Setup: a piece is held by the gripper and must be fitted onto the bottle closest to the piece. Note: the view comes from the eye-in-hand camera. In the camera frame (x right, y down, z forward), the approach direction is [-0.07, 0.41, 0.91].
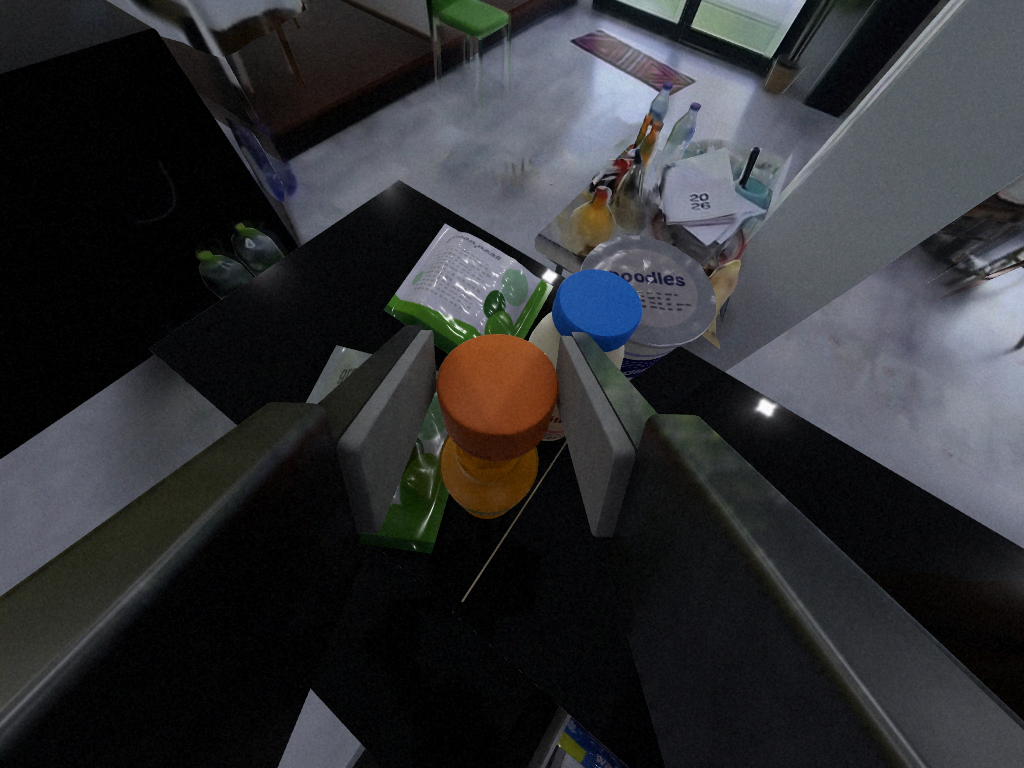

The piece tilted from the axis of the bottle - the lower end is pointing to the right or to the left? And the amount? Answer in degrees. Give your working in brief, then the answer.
Lower end at (497, 410)
10 mm back along its center line: (497, 393)
If it were straight, that would be at (498, 397)
The difference has a component of 0.8 px to the left
At about 3.61 px/mm, that's 0.8 / 3.61 = 0.2 mm
Its tail end leans asin(0.2 / 10) = 1° that way, so its lower end points to the right
=> right, 1°

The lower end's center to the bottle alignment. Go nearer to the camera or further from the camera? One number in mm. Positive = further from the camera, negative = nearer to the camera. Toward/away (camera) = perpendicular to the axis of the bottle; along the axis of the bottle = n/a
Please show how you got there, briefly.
Lower end at (497, 410), bottle at (490, 438)
Gap along the axis ≈ 26.7 mm
Pushed straight on, it lands at (494, 433)
Its miss has a component of 5.2 px further from the camera
Scale that way ≈ 2.59 px/mm
Offset = 5.2 / 2.59 = 2.0 mm
=> -2.0

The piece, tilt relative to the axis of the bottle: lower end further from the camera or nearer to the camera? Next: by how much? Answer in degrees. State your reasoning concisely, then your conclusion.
Lower end at (497, 410)
10 mm back along its center line: (497, 393)
If it were straight, that would be at (498, 397)
The difference has a component of 4.5 px further from the camera
At about 3.34 px/mm, that's 4.5 / 3.34 = 1.3 mm
Its tail end leans asin(1.3 / 10) = 7° that way, so its lower end points nearer to the camera
=> nearer, 7°

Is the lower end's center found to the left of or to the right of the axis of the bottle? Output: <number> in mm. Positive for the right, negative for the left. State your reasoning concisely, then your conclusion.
Lower end at (497, 410), bottle at (490, 438)
Gap along the axis ≈ 26.7 mm
Pushed straight on, it lands at (494, 433)
Its miss has a component of 4.1 px to the right
Scale that way ≈ 2.65 px/mm
Offset = 4.1 / 2.65 = 1.5 mm
=> 1.5

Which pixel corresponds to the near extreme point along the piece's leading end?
(493, 462)

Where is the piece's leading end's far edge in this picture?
(500, 366)

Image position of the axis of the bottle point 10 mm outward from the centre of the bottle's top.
(490, 431)

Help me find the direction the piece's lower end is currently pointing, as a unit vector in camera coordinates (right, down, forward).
[-0.06, 0.53, 0.84]
